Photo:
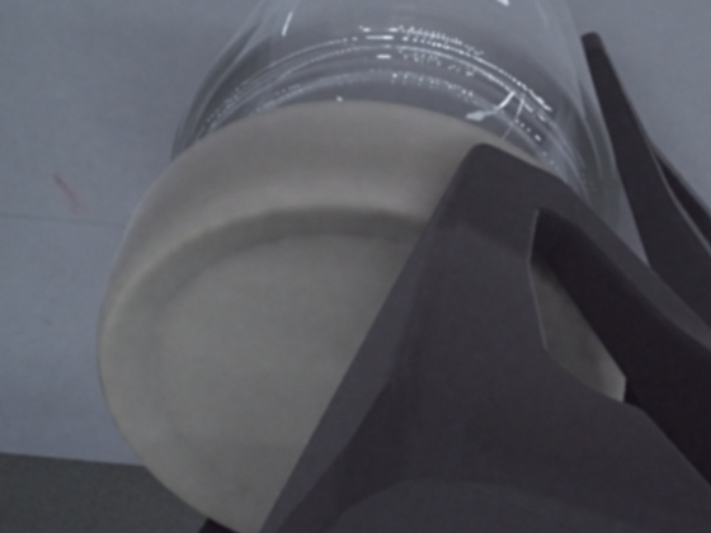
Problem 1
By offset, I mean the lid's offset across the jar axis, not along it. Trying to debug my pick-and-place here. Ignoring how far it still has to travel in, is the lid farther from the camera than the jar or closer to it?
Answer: Farther

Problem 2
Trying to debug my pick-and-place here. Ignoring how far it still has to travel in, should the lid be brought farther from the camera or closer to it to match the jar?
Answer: Closer

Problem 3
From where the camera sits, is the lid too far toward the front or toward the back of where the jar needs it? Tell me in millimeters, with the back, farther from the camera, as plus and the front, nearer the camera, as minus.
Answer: +6.7 mm

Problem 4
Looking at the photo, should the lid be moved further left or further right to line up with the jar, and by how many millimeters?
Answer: Further right, 0.8 mm

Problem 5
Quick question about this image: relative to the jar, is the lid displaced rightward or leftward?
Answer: It's displaced leftward.

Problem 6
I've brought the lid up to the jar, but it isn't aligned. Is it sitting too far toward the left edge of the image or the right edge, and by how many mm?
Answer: The left edge, 0.8 mm

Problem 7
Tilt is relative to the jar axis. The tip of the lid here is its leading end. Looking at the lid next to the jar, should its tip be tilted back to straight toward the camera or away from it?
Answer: Its tip should be tilted back away from the camera.
